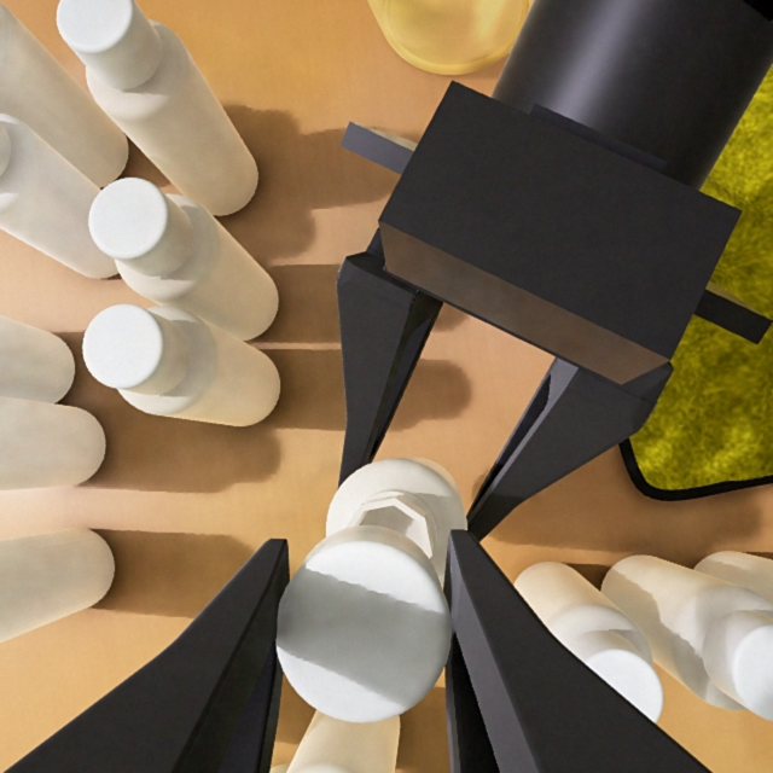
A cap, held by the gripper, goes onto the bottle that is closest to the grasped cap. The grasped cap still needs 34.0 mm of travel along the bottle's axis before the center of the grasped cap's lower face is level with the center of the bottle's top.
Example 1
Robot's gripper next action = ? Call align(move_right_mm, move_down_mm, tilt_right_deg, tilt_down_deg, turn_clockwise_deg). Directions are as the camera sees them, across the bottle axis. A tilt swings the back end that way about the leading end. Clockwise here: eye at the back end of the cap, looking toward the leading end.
align(0.6, -5.2, -5, 0, 0)
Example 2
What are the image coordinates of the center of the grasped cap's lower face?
(367, 600)
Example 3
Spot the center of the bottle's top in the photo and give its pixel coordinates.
(386, 544)
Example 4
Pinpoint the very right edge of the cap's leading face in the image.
(441, 600)
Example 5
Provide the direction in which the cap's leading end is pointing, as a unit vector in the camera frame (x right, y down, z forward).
[0.00, 0.10, 1.00]
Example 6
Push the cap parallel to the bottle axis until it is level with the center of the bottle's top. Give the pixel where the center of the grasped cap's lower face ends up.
(383, 569)
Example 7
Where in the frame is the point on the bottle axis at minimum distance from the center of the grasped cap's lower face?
(371, 569)
